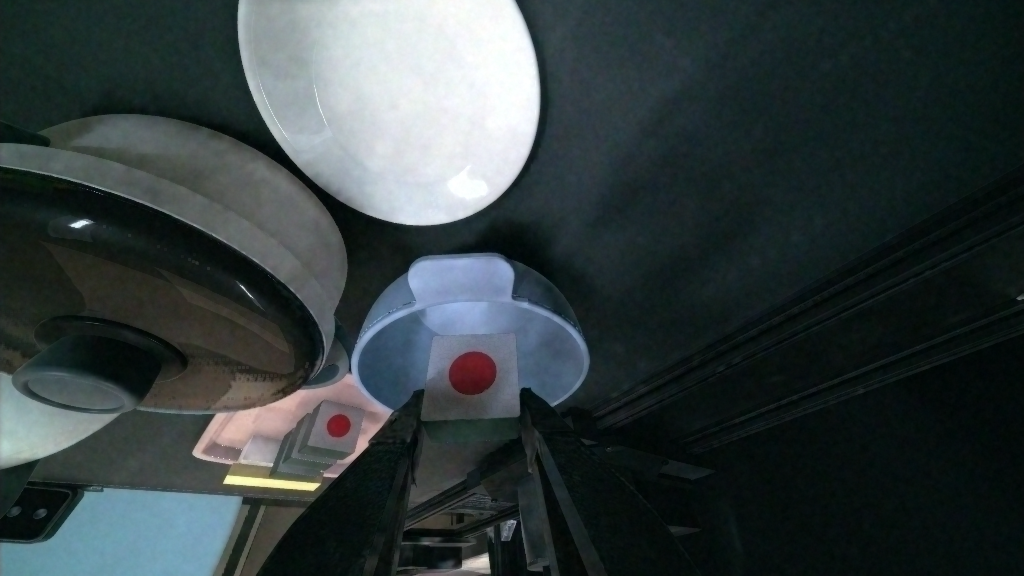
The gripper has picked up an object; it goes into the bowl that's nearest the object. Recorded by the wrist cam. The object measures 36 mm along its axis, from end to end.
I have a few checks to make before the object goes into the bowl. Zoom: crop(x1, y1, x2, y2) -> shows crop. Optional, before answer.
crop(220, 0, 720, 500)
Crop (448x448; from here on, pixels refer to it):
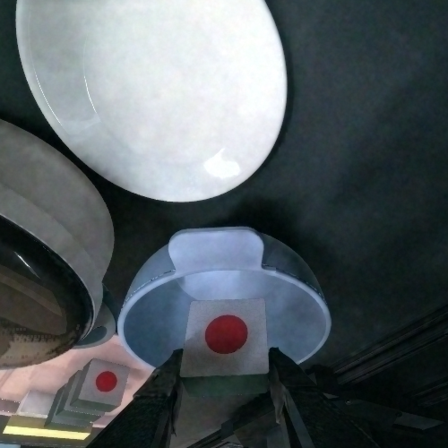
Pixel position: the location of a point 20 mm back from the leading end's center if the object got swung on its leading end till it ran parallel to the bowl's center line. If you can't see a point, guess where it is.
[229, 348]
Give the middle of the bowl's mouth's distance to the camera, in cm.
17.4 cm
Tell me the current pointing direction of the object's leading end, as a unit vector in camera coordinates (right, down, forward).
[-0.06, -0.72, 0.70]
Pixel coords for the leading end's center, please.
[229, 312]
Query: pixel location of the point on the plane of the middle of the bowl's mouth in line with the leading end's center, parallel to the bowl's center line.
[229, 309]
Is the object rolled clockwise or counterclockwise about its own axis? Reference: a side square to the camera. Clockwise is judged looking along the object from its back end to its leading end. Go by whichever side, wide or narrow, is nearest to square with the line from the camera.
counterclockwise
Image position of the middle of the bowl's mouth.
[229, 338]
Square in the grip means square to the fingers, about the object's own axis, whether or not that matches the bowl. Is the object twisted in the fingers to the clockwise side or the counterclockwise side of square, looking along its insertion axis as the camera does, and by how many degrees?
the counterclockwise side, 5.9 degrees
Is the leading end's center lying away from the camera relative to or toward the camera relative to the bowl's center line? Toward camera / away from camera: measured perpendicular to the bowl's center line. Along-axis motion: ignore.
toward
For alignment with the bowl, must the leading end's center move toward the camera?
no
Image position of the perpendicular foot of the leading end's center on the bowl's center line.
[229, 341]
